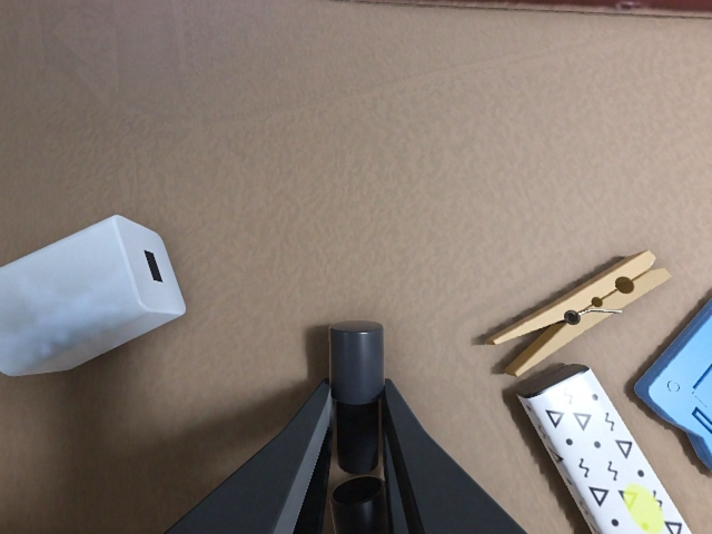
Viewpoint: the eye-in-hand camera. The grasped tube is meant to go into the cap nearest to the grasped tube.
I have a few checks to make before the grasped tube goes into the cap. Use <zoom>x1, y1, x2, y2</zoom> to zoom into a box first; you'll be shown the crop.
<zoom>240, 254, 520, 534</zoom>
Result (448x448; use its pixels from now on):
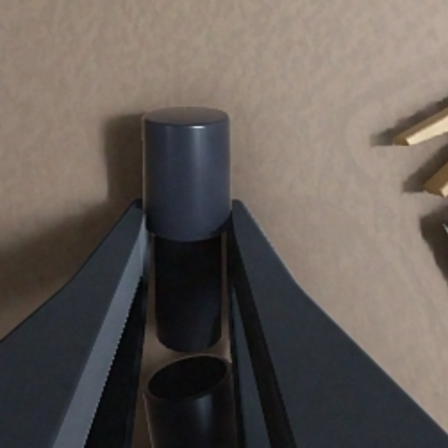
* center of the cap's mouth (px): (187, 376)
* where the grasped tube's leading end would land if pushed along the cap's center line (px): (195, 367)
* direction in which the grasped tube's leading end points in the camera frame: [0.01, 1.00, 0.02]
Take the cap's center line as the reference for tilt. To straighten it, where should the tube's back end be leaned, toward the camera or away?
It should be leaned away from the camera.
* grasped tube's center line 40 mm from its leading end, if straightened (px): (152, 130)
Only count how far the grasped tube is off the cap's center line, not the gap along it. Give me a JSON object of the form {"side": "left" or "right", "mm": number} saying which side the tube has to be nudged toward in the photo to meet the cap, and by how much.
{"side": "left", "mm": 1.9}
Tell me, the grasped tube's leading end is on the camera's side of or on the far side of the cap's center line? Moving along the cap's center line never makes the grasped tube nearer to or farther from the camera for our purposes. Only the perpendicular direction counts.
far side
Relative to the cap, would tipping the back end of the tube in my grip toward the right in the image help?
No
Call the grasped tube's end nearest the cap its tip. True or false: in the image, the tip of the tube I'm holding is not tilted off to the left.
False
